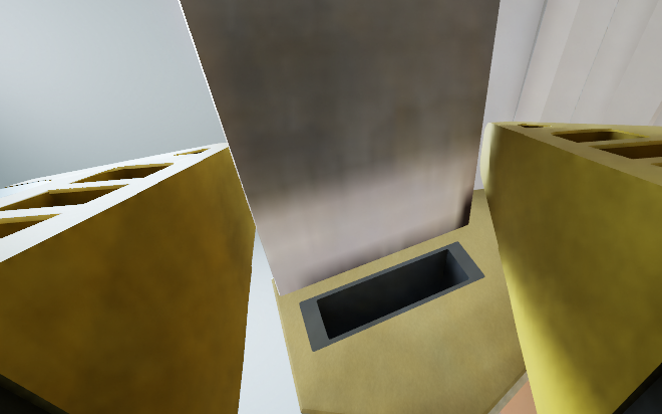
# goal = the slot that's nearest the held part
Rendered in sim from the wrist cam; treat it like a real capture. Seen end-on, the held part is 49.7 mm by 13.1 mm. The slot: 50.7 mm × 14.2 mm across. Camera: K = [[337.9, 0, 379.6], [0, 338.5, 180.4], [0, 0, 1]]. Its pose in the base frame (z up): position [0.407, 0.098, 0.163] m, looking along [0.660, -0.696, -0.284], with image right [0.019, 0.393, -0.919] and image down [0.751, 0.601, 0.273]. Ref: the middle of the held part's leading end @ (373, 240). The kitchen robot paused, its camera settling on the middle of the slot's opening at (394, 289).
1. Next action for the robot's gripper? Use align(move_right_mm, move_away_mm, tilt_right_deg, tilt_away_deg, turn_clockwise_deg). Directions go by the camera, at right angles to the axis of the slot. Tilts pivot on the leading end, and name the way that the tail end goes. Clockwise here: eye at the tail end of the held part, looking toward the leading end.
align(6.1, 7.1, 1, -6, 1)
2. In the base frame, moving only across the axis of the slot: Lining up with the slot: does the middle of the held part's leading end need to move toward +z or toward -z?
-z
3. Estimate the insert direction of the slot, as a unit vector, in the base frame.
[1.00, 0.00, 0.00]
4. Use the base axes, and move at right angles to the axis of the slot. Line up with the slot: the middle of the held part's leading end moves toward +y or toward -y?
-y
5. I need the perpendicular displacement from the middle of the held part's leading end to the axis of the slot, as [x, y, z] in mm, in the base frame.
[0.0, -4.1, -8.4]
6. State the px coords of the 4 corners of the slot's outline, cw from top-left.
(316, 300), (447, 248), (470, 279), (328, 340)
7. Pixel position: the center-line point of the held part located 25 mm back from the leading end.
(366, 155)
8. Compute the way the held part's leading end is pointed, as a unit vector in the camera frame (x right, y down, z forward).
[0.04, 0.82, 0.57]
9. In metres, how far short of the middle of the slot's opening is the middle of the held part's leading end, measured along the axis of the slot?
0.0348 m
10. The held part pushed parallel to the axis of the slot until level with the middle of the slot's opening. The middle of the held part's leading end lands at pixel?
(376, 309)
